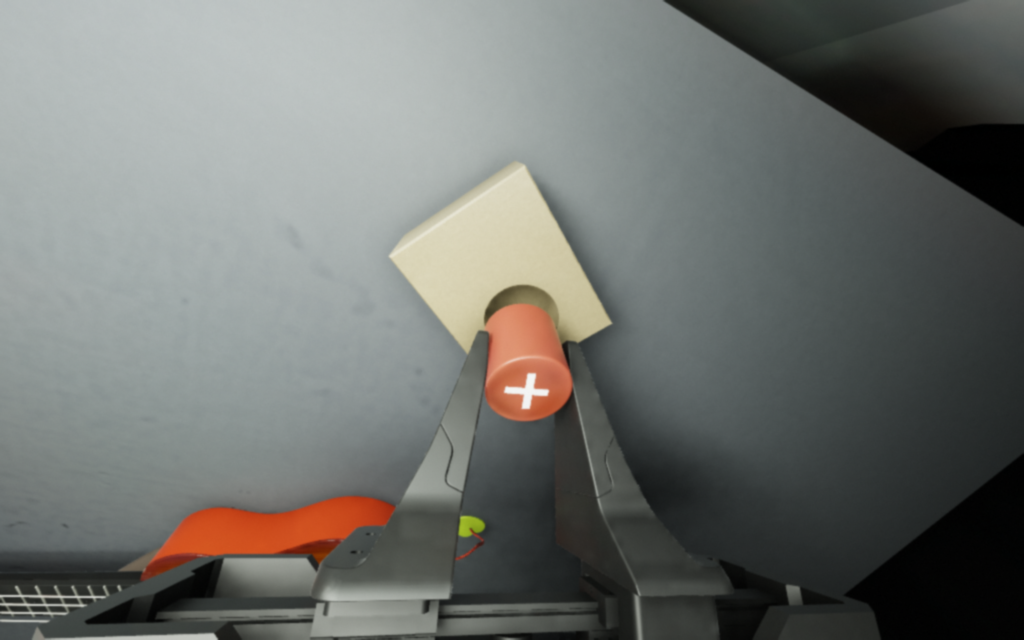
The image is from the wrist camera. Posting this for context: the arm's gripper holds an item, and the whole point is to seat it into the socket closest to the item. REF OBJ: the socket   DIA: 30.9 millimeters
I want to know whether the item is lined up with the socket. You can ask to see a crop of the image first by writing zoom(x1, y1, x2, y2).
zoom(440, 240, 600, 400)
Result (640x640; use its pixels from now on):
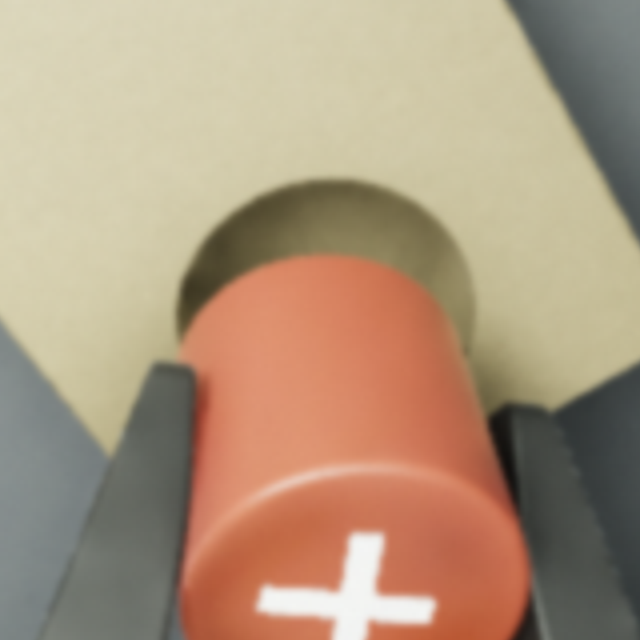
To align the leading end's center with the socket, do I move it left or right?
Right
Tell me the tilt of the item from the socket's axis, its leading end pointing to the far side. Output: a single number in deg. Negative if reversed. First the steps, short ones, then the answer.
Leading end at (318, 375)
30 mm back along its center line: (362, 584)
If it were straight, that would be at (360, 548)
The difference has a component of 36.6 px to the far side
At about 10.13 px/mm, that's 36.6 / 10.13 = 3.6 mm
Its tail end leans asin(3.6 / 30) = 7° that way, so its leading end points to the near side
So: -7
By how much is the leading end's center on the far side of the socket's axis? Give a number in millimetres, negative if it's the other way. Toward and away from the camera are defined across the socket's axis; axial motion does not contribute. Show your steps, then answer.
Leading end at (318, 375), socket at (327, 320)
Gap along the axis ≈ 7.3 mm
Pushed straight in, it lands at (310, 342)
Its miss has a component of 17.6 px to the far side
Scale that way ≈ 8.67 px/mm
Offset = 17.6 / 8.67 = 2.0 mm
So: +2.0
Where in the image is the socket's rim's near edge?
(292, 182)
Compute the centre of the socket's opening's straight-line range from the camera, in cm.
15.1 cm
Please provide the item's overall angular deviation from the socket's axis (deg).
7
